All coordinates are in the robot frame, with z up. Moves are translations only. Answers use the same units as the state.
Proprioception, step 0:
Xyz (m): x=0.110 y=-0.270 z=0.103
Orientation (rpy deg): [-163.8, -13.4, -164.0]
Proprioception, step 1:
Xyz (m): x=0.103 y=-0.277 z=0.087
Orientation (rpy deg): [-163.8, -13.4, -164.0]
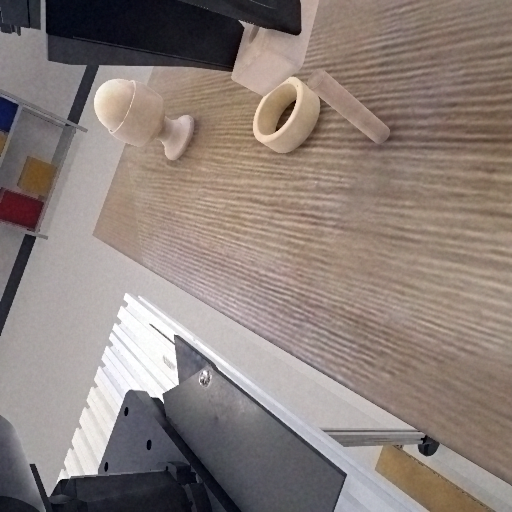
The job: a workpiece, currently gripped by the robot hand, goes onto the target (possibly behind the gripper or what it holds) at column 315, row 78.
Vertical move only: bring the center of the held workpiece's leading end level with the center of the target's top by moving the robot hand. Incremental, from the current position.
x=0.000 y=0.000 z=-0.013
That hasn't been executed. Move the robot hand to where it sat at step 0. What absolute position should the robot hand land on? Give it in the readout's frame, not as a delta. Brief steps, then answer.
Now at x=0.103 y=-0.277 z=0.087
Move by x=0.007 y=0.007 z=0.016
x: 0.103 + 0.007 = 0.110
y: -0.277 + 0.007 = -0.270
z: 0.087 + 0.016 = 0.103
So: x=0.110 y=-0.270 z=0.103
